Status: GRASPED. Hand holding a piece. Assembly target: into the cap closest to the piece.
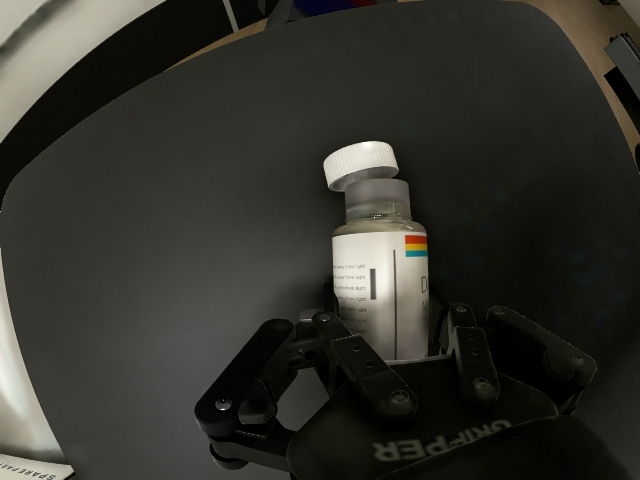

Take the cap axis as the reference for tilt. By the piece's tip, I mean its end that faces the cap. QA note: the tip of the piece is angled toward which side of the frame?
Right

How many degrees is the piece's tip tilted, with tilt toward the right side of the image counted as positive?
11°
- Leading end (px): [376, 187]
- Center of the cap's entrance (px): [363, 180]
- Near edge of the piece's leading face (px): [374, 178]
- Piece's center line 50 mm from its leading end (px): [380, 280]
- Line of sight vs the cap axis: 75°
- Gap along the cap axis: 5.6 mm
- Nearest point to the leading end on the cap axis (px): [366, 189]
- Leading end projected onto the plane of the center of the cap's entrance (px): [373, 177]
